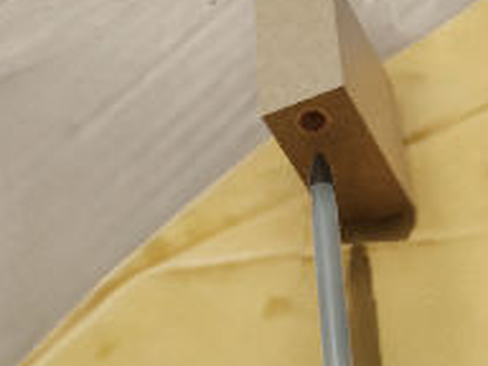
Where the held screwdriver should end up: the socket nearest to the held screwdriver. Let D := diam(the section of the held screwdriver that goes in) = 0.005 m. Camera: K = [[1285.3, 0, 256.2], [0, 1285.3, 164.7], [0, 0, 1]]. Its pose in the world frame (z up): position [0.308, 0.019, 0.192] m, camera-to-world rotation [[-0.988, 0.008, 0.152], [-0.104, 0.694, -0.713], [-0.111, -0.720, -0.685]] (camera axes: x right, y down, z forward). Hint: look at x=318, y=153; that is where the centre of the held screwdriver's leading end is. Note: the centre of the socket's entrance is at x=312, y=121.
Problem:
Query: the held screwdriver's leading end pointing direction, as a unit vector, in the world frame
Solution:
[0.13, -0.99, 0.05]
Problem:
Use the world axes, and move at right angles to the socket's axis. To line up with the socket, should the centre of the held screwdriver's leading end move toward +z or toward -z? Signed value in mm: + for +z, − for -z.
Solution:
+7.2
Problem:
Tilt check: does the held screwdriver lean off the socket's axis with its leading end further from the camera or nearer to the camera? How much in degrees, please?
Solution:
3° nearer
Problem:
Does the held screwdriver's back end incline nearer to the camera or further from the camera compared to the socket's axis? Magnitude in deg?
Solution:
3° further
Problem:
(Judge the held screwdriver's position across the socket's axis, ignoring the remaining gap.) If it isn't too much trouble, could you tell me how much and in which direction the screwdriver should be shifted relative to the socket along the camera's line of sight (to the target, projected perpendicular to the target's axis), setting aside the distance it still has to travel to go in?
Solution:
7.2 mm toward the camera
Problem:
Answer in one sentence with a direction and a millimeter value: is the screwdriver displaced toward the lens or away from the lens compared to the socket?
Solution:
It is displaced 7.2 mm away from the lens.
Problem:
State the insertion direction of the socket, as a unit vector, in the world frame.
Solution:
[0.13, -0.99, 0.00]
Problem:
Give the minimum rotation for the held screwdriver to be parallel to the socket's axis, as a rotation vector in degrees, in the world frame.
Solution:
[3, 0, 0]
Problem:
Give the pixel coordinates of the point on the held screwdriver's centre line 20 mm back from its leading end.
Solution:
x=325, y=230
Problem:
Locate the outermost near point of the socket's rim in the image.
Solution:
x=311, y=110
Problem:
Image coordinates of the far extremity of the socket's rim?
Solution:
x=313, y=132
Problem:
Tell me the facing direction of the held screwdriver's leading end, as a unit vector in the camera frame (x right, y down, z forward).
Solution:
[-0.03, -0.72, 0.69]
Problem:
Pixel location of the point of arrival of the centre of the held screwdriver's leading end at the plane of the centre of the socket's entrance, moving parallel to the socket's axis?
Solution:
x=318, y=148
